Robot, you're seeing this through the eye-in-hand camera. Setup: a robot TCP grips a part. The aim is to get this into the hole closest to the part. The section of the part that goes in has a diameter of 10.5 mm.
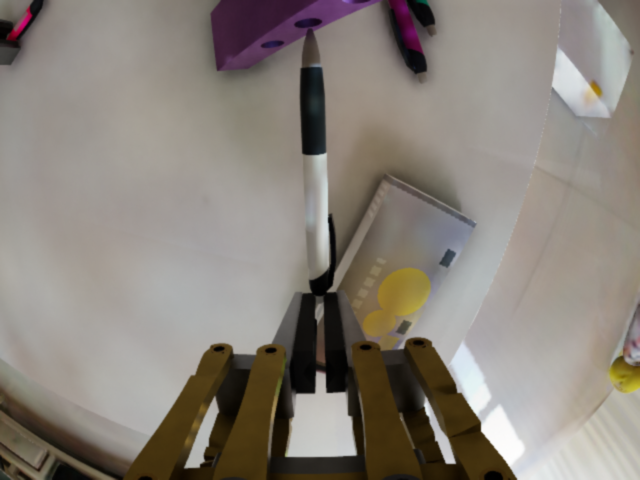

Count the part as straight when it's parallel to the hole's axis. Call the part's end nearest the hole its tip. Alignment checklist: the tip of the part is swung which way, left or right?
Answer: right

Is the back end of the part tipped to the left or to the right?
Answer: left

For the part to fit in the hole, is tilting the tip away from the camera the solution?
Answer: Yes

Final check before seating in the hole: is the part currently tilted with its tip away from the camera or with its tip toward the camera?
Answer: It is tilted with its tip 8° toward the camera.

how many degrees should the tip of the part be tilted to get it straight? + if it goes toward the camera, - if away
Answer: -8°

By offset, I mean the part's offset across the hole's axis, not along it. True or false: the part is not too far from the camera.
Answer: True

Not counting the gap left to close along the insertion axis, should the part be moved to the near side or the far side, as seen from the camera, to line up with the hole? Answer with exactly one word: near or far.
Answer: far

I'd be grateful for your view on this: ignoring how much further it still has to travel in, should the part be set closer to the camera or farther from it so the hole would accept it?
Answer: farther
